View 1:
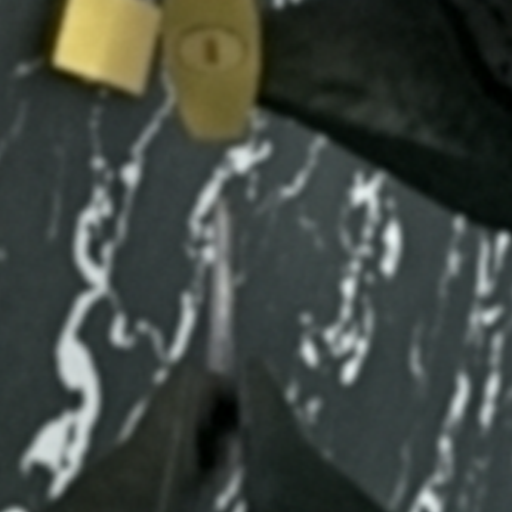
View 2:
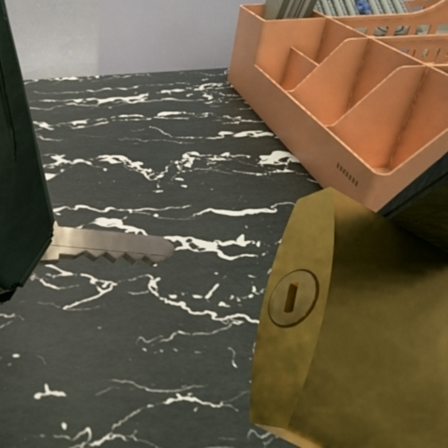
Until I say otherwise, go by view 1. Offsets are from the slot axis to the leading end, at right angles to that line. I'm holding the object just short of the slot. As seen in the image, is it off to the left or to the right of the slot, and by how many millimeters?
To the right, 2.7 mm
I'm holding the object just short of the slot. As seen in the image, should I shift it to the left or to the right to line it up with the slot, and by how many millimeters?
To the left, 2.7 mm
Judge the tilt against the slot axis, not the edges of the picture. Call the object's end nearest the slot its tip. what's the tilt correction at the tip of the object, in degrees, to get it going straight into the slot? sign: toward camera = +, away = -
-22°
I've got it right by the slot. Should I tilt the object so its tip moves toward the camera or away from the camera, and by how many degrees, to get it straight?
Tip away from the camera, 22°
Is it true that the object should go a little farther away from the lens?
No
